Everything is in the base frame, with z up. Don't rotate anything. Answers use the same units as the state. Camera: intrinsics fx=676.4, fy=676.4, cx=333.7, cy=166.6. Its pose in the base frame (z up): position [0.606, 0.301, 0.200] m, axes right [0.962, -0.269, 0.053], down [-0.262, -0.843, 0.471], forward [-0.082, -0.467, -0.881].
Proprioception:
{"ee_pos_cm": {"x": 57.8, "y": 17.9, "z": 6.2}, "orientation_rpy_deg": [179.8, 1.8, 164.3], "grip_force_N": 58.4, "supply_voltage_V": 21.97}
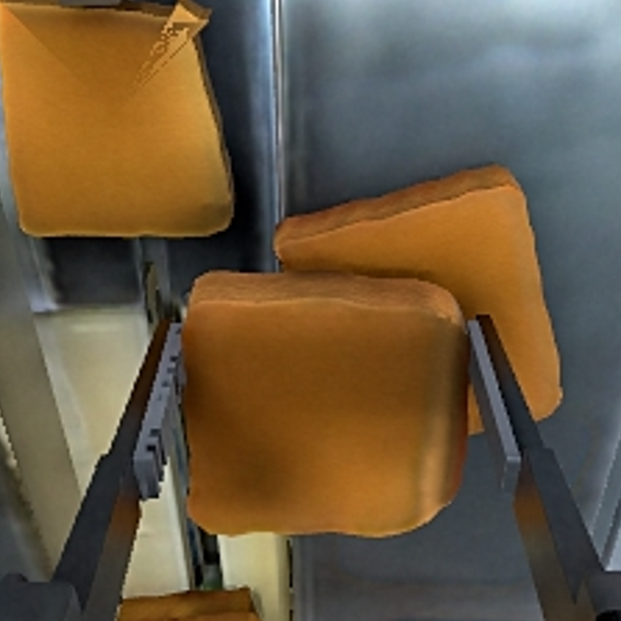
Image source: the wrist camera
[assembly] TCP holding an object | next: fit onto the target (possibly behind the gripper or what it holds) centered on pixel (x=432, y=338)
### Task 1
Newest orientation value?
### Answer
[179.8, 1.8, 164.3]
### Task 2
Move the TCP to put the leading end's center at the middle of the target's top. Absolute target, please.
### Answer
{"x": 61.2, "y": 18.6, "z": 5.7}
